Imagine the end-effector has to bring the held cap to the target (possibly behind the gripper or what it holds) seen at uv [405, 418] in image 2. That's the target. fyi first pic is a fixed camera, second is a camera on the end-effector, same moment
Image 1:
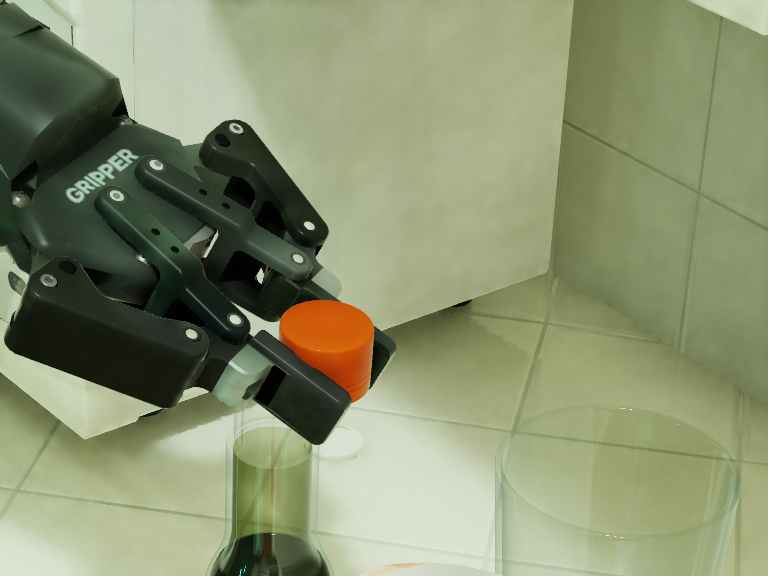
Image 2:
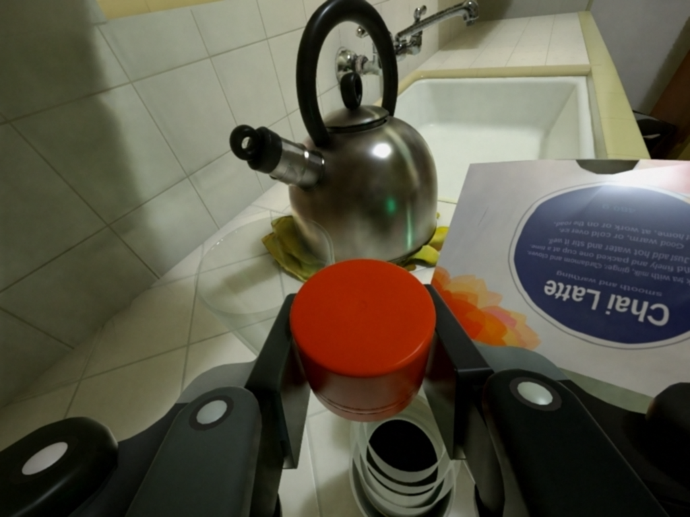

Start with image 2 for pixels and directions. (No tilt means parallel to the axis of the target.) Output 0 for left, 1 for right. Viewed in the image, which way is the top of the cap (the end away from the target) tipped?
1
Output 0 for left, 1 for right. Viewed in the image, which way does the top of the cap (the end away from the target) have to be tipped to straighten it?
0
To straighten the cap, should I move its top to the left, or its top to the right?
Top to the left
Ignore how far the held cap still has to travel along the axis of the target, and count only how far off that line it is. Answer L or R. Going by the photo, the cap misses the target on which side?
L
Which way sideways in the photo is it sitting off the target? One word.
left
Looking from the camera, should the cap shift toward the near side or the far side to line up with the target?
Near side
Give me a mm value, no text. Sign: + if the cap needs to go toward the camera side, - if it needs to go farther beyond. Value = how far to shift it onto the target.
13.2
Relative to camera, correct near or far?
Near
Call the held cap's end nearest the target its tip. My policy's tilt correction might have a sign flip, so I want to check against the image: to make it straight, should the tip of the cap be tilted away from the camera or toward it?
The tip should be tilted away from the camera.
